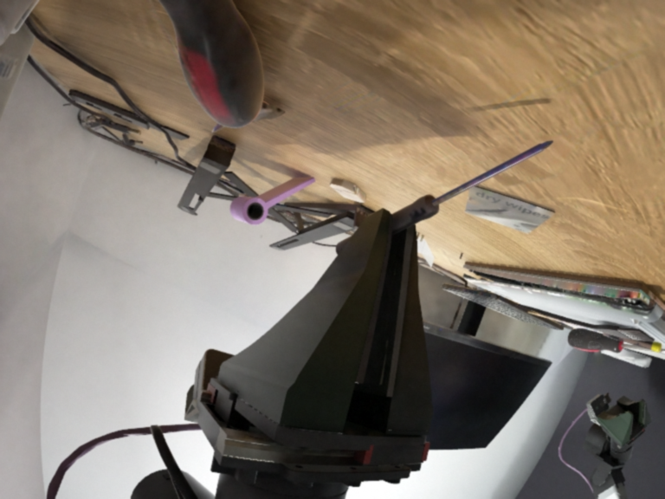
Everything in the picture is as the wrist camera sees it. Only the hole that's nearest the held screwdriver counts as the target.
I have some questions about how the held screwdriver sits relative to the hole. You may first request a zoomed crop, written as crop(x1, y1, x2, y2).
crop(210, 140, 360, 290)
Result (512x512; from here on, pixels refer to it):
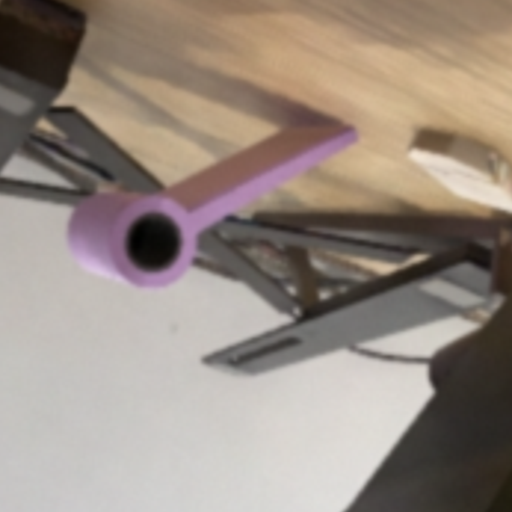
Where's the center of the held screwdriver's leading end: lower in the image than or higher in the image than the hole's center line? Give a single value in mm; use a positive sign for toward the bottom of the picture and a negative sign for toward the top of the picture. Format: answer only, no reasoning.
9.7
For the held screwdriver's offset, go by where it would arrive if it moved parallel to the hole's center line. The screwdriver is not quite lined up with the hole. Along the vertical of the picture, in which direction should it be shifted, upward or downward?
Upward
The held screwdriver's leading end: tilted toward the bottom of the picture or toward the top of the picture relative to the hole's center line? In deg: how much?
Can't tell exactly from this view: somewhere between 24° up and 36° down. I'd look again from closer, or from another side.
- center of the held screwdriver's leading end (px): (449, 376)
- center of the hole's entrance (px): (153, 242)
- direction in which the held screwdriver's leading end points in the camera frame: [-0.53, 0.28, 0.80]
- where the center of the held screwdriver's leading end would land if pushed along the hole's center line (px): (149, 283)
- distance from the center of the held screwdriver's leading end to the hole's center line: 9.8 mm
